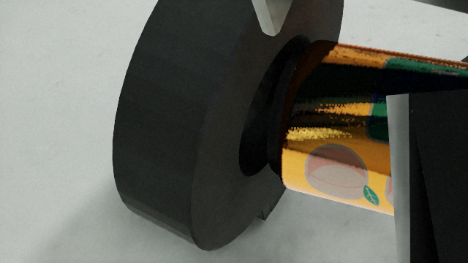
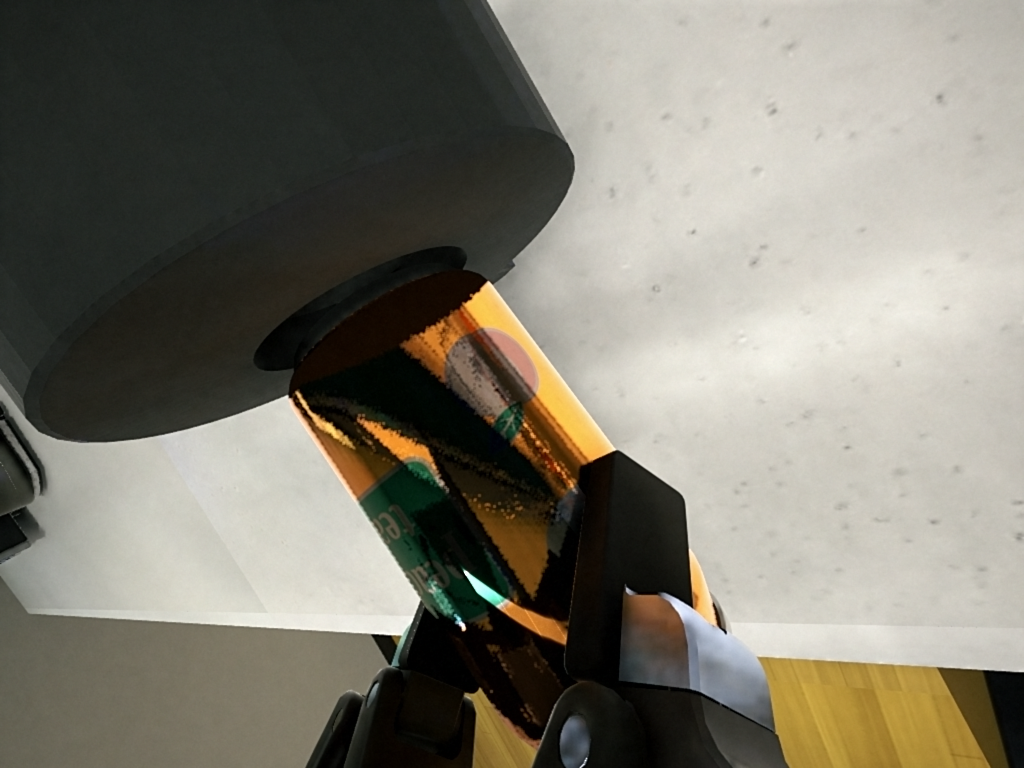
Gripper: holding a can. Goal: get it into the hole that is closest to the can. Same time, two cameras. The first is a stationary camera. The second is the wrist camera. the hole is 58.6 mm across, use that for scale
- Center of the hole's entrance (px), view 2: [371, 312]
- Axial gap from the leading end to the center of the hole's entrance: 4 mm
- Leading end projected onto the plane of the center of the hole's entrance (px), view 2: [375, 310]
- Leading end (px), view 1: [288, 111]
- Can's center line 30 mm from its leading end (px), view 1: [365, 127]
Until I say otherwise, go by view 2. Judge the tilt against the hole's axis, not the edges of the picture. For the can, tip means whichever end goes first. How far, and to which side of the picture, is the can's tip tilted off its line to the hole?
2.8° to the left
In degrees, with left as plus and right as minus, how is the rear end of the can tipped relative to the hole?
-2.8°
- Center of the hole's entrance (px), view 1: [277, 107]
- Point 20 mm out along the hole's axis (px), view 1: [324, 126]
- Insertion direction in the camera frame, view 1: [-0.86, -0.38, 0.35]
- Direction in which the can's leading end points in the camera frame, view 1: [-0.91, -0.21, 0.35]
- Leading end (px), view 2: [384, 325]
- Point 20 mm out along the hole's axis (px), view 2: [412, 377]
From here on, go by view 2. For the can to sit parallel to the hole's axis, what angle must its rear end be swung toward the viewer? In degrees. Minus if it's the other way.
-9.9
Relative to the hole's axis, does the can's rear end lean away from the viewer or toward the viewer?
Toward
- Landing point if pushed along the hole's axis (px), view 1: [278, 107]
